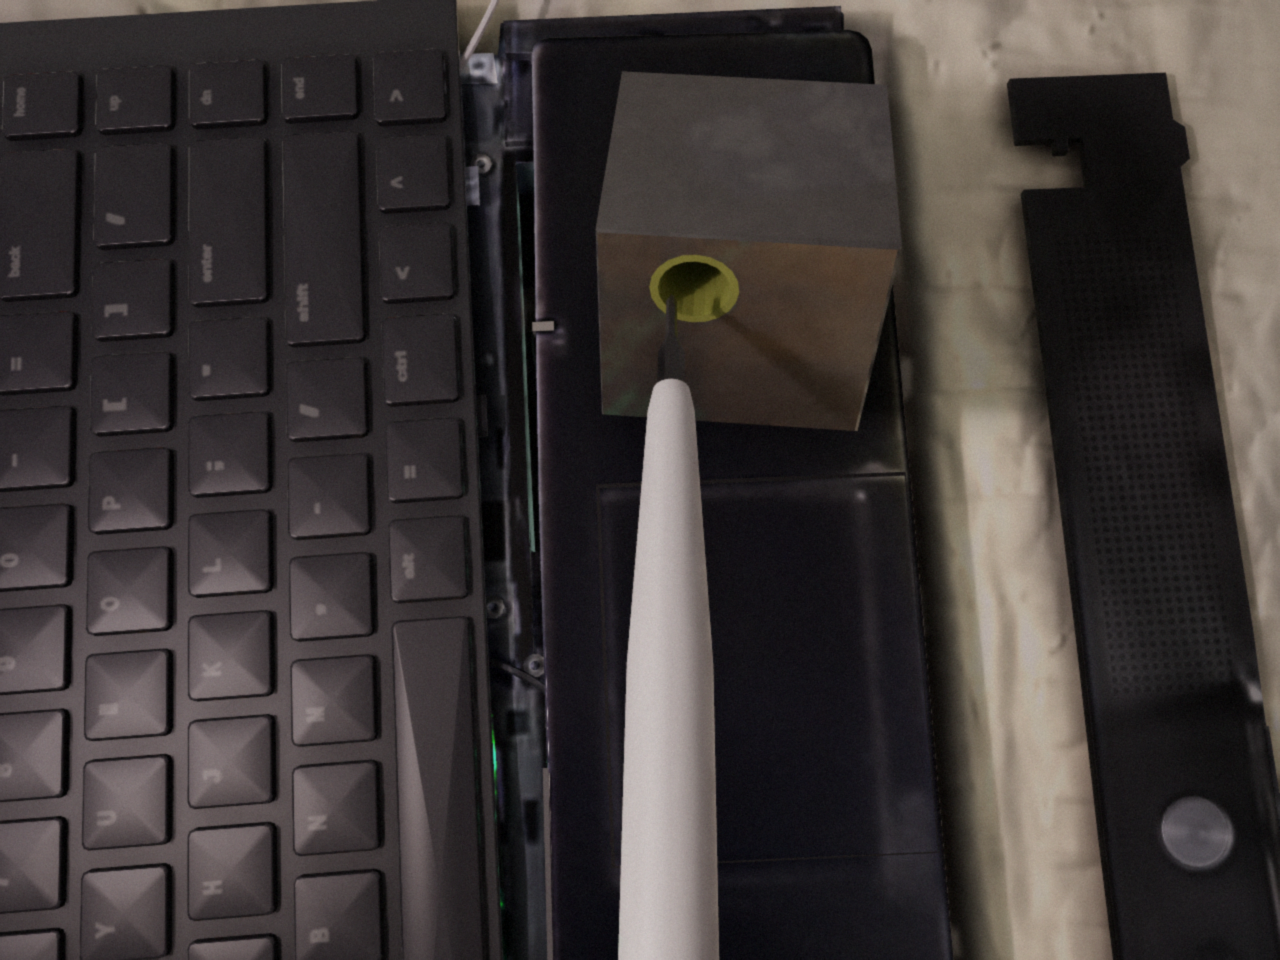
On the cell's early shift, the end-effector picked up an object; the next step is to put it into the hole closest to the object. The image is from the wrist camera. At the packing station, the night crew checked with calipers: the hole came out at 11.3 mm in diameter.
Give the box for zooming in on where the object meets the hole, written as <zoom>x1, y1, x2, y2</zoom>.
<zoom>550, 180, 830, 460</zoom>
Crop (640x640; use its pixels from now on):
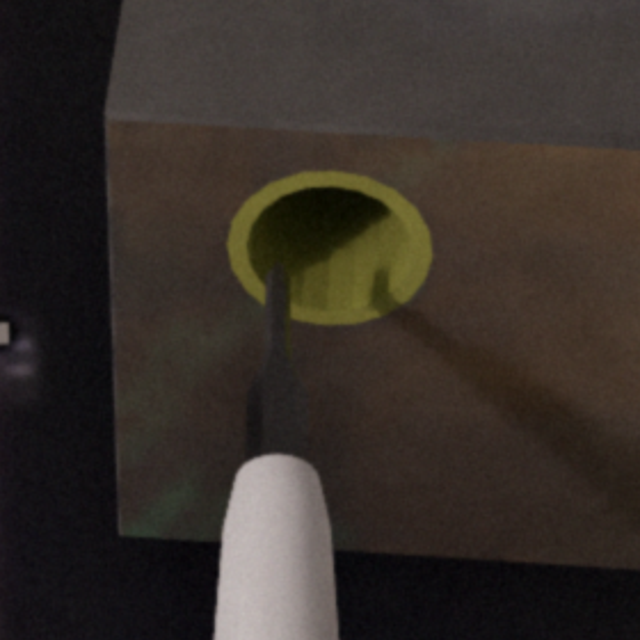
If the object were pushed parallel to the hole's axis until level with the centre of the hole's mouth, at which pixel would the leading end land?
[281, 231]
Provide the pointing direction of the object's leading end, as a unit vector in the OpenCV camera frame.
[0.02, -0.81, 0.58]
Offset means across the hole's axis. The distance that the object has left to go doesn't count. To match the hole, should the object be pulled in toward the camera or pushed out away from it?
Pushed out
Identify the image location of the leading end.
[278, 259]
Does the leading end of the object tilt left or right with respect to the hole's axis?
left
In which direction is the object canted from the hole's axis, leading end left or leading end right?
left
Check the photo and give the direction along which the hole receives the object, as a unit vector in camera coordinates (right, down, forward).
[0.08, -0.78, 0.62]
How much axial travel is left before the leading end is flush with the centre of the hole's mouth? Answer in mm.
2.8 mm
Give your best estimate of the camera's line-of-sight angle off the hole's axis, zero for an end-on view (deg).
42°
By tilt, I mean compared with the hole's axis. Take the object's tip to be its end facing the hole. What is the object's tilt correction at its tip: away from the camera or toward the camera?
The tip needs 3° away from the camera.
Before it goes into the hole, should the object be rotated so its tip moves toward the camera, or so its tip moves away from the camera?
It should be rotated so its tip moves away from the camera.
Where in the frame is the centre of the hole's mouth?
[329, 250]
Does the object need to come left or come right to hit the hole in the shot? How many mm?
Right, 3.4 mm
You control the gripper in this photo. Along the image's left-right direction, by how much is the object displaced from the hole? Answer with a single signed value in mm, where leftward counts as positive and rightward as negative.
+3.4 mm
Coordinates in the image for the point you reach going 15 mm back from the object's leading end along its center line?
[277, 429]
